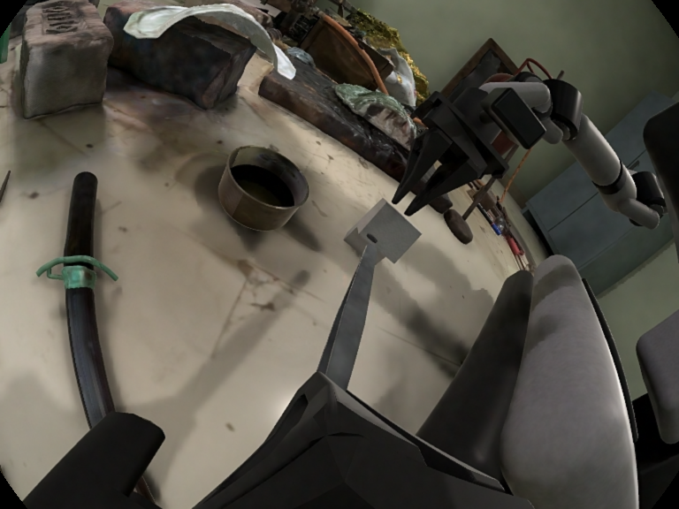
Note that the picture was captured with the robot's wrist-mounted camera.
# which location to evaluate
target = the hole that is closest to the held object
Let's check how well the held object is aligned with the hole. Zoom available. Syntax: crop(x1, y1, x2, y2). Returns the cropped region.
crop(330, 180, 430, 280)
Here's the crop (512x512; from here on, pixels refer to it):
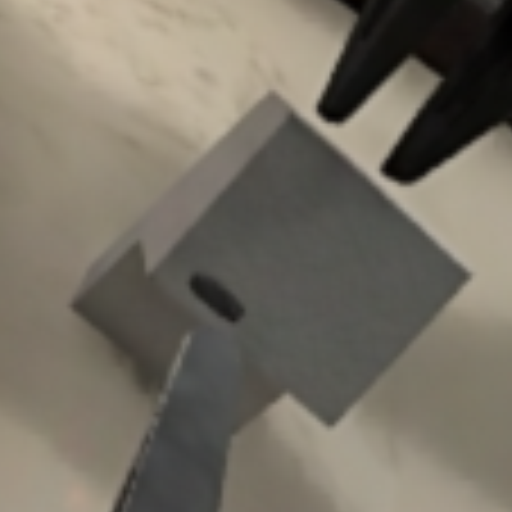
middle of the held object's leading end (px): x=217, y=342
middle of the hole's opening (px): x=216, y=297
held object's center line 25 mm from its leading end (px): x=199, y=405
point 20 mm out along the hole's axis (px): x=225, y=325
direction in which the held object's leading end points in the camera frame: [0.22, -0.41, 0.88]
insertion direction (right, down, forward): [0.03, -0.30, 0.95]
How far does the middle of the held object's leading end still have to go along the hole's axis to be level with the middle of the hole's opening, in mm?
Hard to tell at this size: probably 28 to 56 mm. A closer look would help.
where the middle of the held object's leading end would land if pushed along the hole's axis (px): x=203, y=294
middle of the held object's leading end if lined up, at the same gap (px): x=232, y=344
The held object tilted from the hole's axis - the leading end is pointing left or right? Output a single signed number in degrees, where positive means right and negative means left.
11
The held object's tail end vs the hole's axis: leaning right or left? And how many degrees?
left, 11 deg
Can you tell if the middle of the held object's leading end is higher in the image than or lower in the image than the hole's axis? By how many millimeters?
higher, 0.5 mm
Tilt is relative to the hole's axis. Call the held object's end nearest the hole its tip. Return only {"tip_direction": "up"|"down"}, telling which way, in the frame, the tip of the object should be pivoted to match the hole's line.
{"tip_direction": "down"}
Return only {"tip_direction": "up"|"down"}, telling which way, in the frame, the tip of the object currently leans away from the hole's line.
{"tip_direction": "up"}
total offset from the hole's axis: 2.6 mm
